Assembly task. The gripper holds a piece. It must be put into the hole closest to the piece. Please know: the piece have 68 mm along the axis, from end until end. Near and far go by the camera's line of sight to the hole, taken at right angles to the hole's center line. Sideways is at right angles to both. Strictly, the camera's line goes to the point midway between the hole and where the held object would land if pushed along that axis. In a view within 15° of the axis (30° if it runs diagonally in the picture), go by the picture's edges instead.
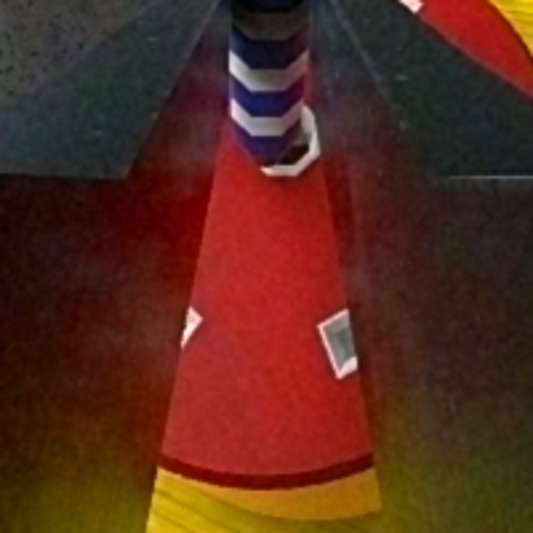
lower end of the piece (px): x=265, y=153
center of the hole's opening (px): x=286, y=138
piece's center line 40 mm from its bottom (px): x=269, y=32
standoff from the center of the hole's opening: 1.7 mm
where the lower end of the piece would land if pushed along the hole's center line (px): x=268, y=157
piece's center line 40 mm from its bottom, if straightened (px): x=203, y=35
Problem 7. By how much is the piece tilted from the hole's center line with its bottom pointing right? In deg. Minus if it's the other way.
-13
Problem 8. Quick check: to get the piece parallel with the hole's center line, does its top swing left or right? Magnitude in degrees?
left, 13°
